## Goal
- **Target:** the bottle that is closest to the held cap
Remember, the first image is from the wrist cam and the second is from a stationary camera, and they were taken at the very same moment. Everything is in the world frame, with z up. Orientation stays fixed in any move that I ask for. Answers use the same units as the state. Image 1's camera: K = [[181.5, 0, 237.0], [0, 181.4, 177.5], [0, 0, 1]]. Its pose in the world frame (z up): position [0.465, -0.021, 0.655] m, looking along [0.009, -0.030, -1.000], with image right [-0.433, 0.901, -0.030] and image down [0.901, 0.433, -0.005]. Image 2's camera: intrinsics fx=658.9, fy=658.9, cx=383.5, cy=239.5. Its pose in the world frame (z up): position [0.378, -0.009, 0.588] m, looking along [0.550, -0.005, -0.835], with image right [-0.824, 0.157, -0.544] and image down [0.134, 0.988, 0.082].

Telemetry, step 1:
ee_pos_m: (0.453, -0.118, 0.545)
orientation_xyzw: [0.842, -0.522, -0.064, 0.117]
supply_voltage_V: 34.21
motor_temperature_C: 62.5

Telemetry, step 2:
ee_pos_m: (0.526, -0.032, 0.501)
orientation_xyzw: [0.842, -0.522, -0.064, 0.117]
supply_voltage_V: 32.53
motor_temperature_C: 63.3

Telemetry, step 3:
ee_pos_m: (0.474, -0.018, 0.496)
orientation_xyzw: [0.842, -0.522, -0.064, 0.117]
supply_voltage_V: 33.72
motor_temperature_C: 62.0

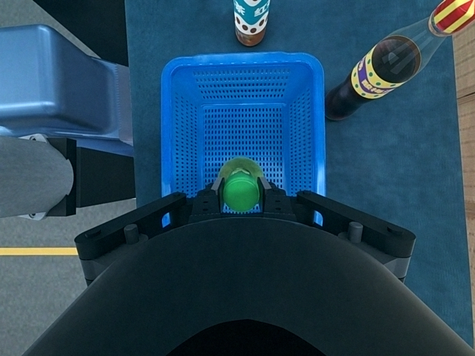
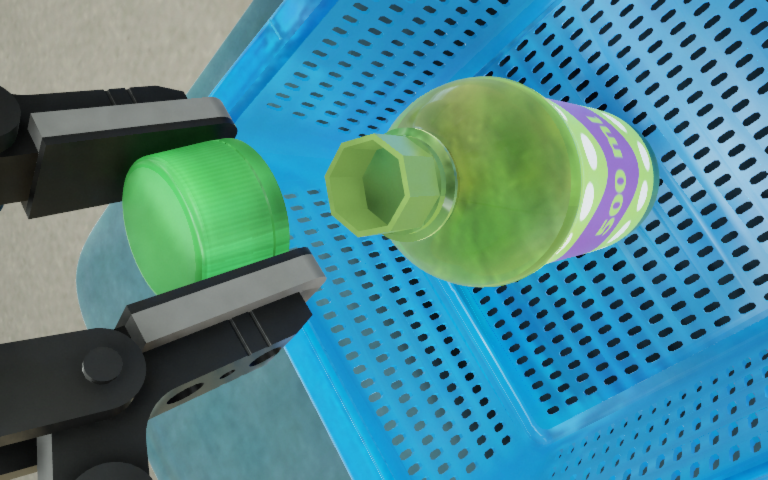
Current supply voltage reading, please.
33.72 V
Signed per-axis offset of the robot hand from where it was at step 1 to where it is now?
(0.021, 0.100, -0.049)
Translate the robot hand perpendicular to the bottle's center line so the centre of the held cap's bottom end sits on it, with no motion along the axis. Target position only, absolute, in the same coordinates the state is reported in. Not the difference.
(0.468, -0.022, 0.496)
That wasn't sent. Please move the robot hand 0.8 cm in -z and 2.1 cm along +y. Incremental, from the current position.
(0.000, 0.021, -0.008)
